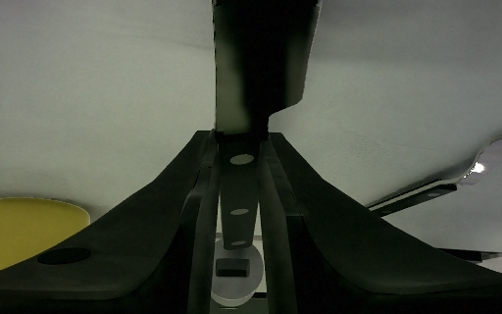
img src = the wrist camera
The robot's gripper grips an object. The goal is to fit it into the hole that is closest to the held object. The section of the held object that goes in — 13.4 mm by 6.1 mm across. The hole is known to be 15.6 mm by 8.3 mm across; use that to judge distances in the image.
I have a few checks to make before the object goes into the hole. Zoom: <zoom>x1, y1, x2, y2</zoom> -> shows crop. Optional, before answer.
<zoom>180, 190, 290, 300</zoom>
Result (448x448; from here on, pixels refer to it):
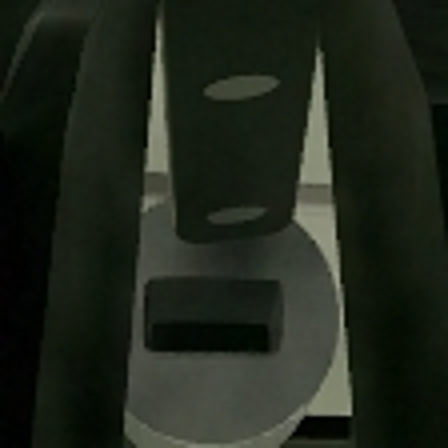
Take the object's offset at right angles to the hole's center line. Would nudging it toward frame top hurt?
Yes
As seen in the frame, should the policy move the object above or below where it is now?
Below
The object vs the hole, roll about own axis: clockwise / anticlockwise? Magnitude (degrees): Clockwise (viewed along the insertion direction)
8.5 degrees anticlockwise
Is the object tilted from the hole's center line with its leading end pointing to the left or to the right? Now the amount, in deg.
0.7 degrees right
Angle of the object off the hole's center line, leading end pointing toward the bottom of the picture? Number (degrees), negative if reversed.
3.3
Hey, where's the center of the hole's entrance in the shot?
(213, 315)
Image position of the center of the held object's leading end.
(231, 218)
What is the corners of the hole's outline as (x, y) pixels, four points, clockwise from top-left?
(144, 276), (283, 278), (283, 354), (141, 352)
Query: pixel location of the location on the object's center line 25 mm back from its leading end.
(234, 159)
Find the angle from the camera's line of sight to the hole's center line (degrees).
7.8
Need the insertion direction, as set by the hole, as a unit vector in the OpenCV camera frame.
[-0.05, 0.35, 0.94]
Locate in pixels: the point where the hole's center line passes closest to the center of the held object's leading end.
(213, 313)
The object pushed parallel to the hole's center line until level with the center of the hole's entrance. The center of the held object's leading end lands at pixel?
(231, 220)
